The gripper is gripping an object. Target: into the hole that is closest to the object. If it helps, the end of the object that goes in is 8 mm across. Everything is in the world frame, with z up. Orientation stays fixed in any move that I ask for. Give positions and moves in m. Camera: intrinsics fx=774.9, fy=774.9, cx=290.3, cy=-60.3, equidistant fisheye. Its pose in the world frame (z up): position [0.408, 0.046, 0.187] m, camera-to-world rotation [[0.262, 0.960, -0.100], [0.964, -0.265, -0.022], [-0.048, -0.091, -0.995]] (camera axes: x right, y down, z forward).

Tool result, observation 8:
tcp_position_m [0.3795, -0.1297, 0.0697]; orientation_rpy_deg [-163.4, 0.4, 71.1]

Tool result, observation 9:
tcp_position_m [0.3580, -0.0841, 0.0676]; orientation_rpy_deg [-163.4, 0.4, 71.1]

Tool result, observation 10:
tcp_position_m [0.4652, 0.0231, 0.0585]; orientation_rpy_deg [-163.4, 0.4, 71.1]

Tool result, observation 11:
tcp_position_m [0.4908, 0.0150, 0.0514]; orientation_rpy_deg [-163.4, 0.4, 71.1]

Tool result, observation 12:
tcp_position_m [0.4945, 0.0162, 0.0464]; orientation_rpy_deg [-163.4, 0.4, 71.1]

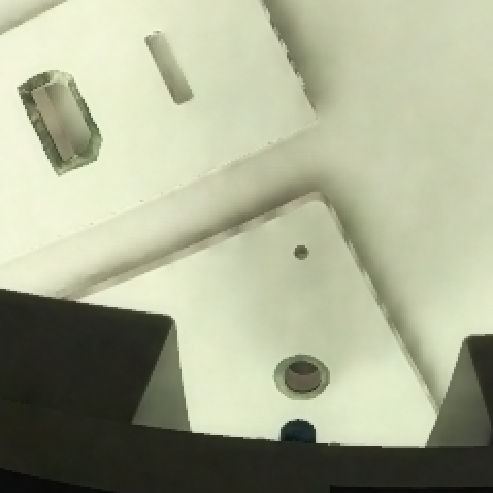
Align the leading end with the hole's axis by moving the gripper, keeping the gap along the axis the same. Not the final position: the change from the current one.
[-0.0072, 0.0024, 0.0000]
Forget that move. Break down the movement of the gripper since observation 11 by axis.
[0.0037, 0.0012, -0.0050]
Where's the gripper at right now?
[0.4945, 0.0162, 0.0464]
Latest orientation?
[-163.4, 0.4, 71.1]
